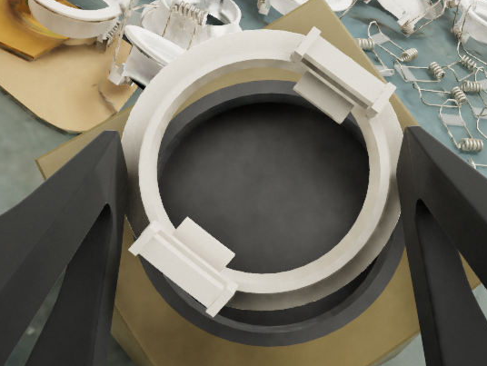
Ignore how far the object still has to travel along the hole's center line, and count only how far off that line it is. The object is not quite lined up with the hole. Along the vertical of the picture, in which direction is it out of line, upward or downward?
Upward
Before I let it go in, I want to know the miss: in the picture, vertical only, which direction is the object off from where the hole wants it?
Up
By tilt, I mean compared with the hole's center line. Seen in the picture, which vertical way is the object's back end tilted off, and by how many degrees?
Down, 7°
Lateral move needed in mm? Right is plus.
2 mm
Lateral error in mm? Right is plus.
-2 mm
